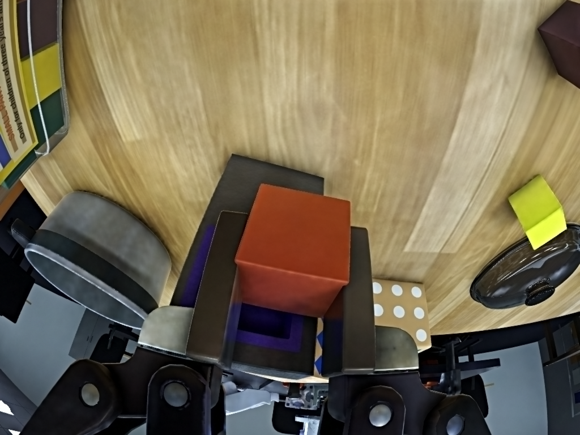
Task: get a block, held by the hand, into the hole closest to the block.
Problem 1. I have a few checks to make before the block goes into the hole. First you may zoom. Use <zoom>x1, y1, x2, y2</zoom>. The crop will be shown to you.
<zoom>110, 155, 390, 435</zoom>
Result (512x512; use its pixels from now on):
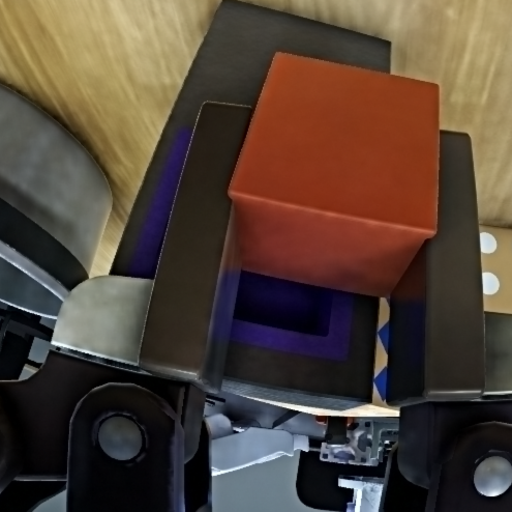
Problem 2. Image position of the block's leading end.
(326, 219)
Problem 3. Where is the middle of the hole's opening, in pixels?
(253, 236)
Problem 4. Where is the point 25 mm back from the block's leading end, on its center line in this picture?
(347, 131)
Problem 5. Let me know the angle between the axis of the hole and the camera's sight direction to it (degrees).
25°
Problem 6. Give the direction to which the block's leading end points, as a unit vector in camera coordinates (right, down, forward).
[-0.11, 0.64, 0.76]
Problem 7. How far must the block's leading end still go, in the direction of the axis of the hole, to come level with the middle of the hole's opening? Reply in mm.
2.4 mm
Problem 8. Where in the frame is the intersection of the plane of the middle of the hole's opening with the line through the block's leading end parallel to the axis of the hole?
(323, 225)
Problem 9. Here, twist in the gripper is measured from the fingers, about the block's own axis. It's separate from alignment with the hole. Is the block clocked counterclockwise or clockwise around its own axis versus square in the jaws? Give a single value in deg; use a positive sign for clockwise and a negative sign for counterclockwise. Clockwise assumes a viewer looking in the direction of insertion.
5
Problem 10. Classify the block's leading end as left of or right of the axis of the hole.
Right
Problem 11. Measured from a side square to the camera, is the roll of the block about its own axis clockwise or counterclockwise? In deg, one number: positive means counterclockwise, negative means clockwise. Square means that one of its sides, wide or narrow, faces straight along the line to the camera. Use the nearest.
3
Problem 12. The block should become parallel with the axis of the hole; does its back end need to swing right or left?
Right
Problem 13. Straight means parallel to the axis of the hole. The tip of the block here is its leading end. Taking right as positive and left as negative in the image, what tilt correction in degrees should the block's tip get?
-7°
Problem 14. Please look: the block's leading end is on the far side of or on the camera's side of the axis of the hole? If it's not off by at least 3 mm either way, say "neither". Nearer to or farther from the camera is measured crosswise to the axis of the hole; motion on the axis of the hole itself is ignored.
Far side
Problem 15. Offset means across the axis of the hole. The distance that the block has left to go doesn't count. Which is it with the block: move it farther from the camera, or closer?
Move it closer to the camera, 7.5 mm.
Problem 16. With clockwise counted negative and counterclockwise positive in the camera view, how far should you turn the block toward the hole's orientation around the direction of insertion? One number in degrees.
+3°
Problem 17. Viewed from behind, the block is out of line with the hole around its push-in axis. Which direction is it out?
Clockwise
